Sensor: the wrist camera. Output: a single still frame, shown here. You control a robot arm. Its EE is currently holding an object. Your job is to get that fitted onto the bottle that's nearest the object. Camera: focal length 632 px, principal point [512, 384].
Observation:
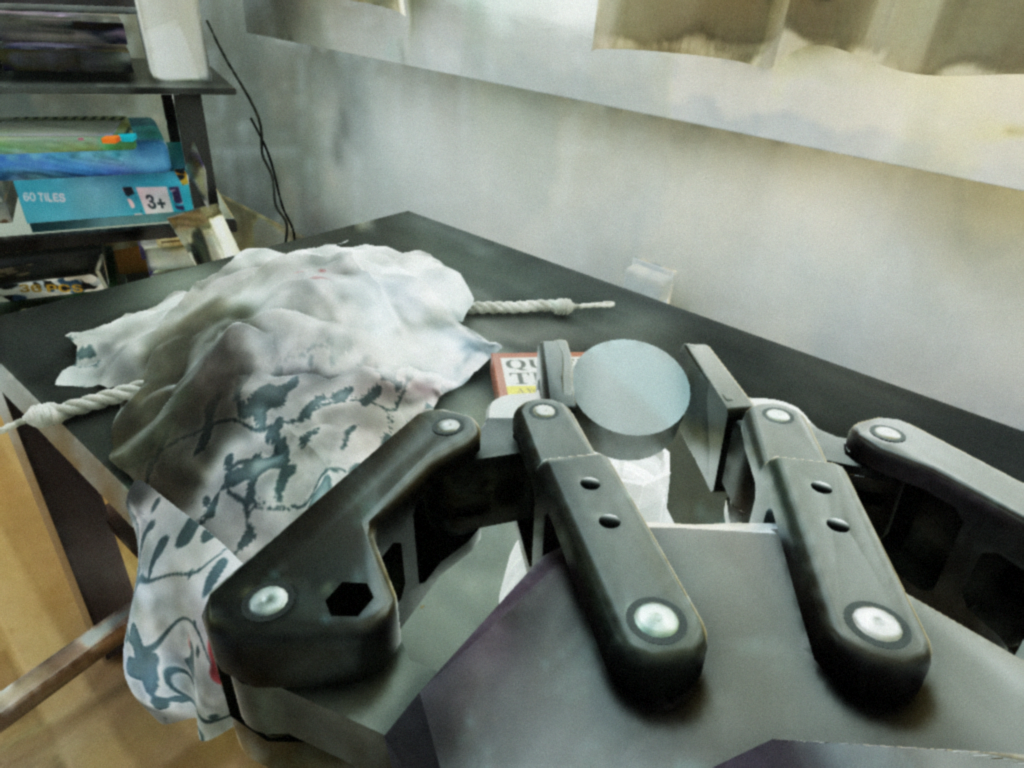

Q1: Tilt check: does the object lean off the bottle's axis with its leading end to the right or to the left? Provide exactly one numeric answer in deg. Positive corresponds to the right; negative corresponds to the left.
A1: -2.5
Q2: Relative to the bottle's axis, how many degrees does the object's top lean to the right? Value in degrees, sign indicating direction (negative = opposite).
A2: 2.5
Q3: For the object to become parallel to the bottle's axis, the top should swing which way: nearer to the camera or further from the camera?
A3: further
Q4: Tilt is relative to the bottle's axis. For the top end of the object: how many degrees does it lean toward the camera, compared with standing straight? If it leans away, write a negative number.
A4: +21.5°
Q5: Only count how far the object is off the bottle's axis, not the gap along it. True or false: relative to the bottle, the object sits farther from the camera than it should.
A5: True
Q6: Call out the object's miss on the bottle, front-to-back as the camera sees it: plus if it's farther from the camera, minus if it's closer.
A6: +2 mm
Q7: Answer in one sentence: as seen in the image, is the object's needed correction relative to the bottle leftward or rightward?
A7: Its needed correction is rightward.
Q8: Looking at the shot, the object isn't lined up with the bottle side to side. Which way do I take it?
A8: Right
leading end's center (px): [622, 411]
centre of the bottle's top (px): [626, 455]
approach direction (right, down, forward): [-0.08, 0.84, 0.53]
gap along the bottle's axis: 12 mm
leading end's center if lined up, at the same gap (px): [634, 419]
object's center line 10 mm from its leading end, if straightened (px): [629, 379]
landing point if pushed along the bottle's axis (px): [615, 447]
